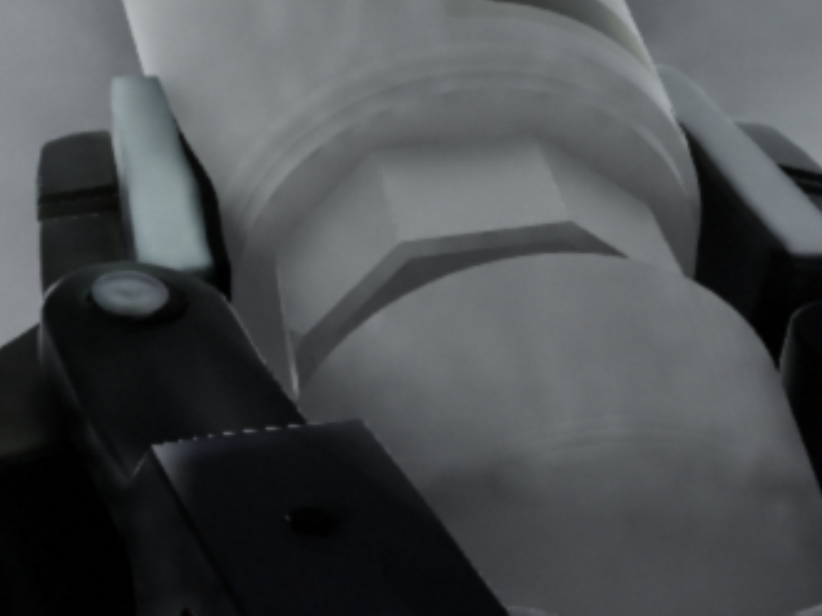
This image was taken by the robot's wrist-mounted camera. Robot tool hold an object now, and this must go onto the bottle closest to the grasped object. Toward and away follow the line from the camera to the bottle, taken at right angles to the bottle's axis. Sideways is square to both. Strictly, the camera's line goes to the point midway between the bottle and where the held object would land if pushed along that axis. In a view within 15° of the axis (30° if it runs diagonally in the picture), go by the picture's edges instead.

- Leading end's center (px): (527, 462)
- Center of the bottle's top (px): (497, 386)
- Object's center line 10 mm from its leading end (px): (571, 579)
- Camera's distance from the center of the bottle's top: 13.5 cm
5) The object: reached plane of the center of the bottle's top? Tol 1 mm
No
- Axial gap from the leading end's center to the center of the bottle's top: 5 mm
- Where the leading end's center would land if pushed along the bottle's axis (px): (509, 410)
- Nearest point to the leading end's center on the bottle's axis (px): (514, 437)
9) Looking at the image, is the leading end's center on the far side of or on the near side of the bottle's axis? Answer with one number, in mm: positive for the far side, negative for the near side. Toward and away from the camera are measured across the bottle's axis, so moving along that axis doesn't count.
2
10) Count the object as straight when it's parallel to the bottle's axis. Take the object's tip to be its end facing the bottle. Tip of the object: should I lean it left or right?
Right.
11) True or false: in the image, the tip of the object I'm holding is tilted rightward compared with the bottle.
False
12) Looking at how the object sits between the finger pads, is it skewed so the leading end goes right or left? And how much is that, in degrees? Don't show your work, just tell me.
0°
